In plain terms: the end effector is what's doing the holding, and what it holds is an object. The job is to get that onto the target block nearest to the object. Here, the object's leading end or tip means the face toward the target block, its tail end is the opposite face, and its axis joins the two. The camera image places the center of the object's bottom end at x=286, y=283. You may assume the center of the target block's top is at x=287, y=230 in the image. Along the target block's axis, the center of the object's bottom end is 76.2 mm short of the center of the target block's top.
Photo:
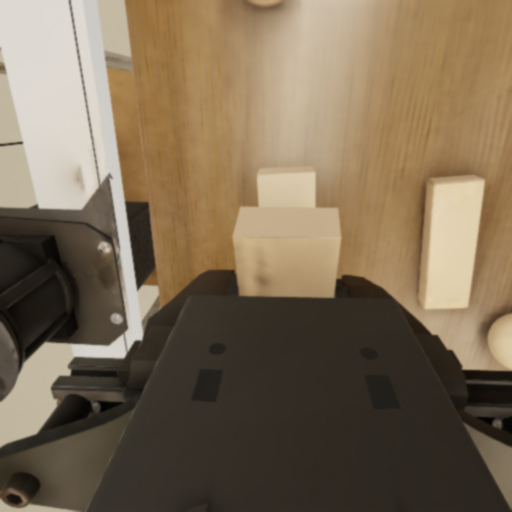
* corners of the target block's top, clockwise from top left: x=255, y=174, x=316, y=171, x=315, y=280, x=262, y=281
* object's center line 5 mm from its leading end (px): x=285, y=294
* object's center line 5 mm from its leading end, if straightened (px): x=286, y=291
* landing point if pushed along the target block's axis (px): x=286, y=216

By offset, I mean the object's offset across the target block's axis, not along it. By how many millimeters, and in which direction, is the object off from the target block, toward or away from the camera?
8 mm toward the camera

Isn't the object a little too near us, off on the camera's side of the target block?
Yes

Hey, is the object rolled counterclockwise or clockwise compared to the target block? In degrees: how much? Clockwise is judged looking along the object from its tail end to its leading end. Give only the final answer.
clockwise, 2°

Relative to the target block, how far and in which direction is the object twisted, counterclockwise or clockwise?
It's twisted 2° clockwise.

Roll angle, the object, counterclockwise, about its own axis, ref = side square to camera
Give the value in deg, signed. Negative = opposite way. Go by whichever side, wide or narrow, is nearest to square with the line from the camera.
0

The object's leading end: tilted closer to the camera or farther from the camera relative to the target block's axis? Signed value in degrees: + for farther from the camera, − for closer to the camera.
-15

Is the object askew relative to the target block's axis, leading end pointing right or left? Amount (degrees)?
0°

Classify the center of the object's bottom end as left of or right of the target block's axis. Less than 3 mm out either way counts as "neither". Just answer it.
neither
